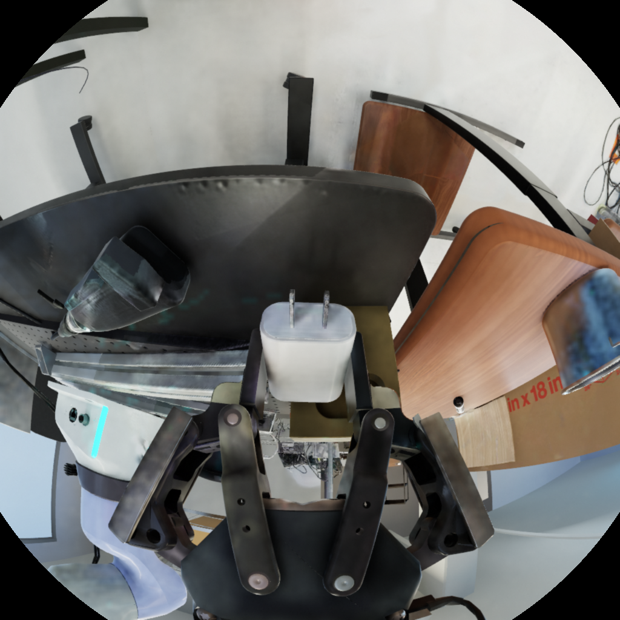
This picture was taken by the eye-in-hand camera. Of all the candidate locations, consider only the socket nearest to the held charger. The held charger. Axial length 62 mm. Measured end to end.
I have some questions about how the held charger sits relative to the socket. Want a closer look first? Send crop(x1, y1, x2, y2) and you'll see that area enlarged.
crop(140, 240, 440, 540)
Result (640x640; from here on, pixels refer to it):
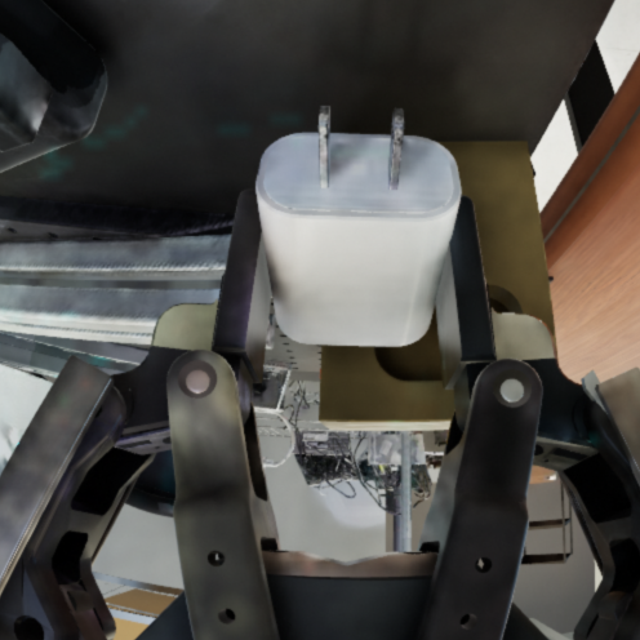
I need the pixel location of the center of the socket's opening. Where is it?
(450, 331)
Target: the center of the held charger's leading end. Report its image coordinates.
(353, 306)
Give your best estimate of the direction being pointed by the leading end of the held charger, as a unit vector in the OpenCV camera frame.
[-0.03, 0.76, 0.65]
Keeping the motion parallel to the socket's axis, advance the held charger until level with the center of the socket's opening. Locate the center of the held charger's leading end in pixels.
(356, 323)
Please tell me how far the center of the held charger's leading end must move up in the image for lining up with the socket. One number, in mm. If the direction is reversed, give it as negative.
-3.1
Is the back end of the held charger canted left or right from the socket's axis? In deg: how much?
4 deg right
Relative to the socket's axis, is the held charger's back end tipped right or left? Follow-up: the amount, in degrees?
4 deg right
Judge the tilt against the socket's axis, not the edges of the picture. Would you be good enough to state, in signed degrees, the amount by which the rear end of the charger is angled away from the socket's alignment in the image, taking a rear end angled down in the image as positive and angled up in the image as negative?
-16°
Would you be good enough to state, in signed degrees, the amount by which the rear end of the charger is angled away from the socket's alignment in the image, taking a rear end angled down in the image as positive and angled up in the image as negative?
-16°
